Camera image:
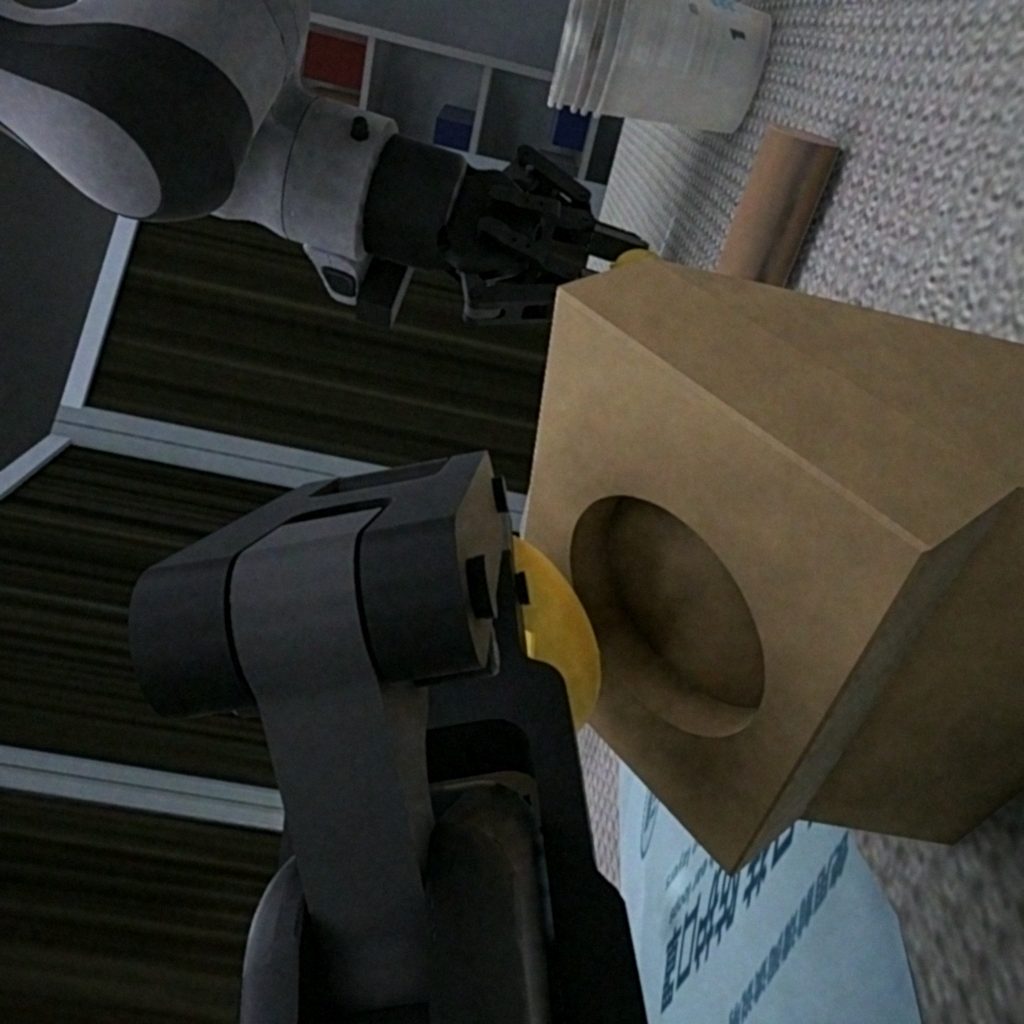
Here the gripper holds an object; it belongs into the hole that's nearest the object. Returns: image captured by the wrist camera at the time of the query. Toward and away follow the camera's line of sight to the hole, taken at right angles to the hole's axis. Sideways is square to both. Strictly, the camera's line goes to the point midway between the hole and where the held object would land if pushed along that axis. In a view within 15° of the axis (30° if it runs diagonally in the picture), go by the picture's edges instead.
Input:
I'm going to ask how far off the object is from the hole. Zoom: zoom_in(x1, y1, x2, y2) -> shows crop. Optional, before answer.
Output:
zoom_in(310, 270, 930, 890)
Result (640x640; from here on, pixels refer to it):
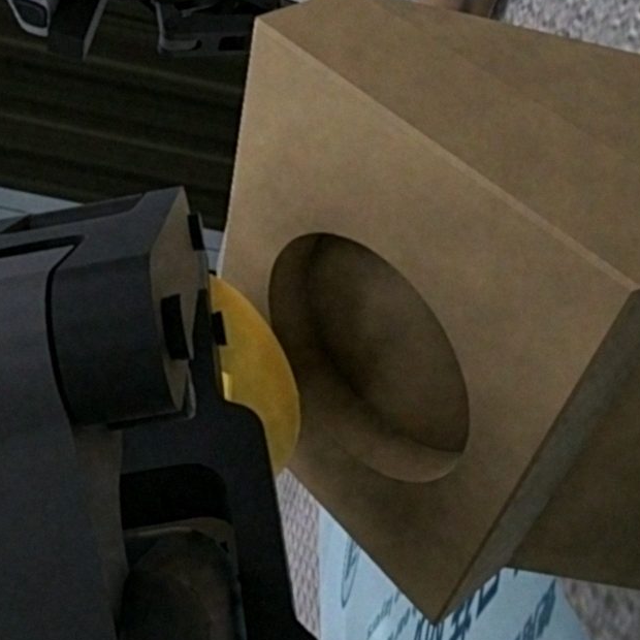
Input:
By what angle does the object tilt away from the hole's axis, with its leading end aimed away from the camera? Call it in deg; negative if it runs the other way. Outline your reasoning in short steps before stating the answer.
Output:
If it were straight, the object would be seen about 62° from end-on
It's seen about 63° from end-on
Its tail end leans 63 - 62 = 1° farther from the camera, so its leading end points closer to the camera
So: -1
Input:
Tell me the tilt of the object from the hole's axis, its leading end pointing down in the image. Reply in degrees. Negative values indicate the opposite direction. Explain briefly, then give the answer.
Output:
Leading end at (240, 358)
10 mm back along its center line: (200, 382)
If it were straight, that would be at (200, 381)
The difference has a component of 0.3 px down in the image
At about 5.33 px/mm, that's 0.3 / 5.33 = 0.1 mm
Its tail end leans asin(0.1 / 10) = 1° that way, so its leading end points up in the image
So: -1
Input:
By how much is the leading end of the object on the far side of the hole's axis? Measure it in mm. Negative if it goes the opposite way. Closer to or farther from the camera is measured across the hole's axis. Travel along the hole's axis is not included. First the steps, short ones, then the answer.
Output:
Leading end at (240, 358), hole at (358, 359)
Gap along the axis ≈ 8.3 mm
Pushed straight in, it lands at (273, 340)
Its miss has a component of 63.1 px farther from the camera
Scale that way ≈ 2.86 px/mm
Offset = 63.1 / 2.86 = 22.1 mm
So: 22.1
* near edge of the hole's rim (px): (437, 317)
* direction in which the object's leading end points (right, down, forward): [0.79, -0.38, 0.48]
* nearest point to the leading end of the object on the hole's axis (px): (323, 380)
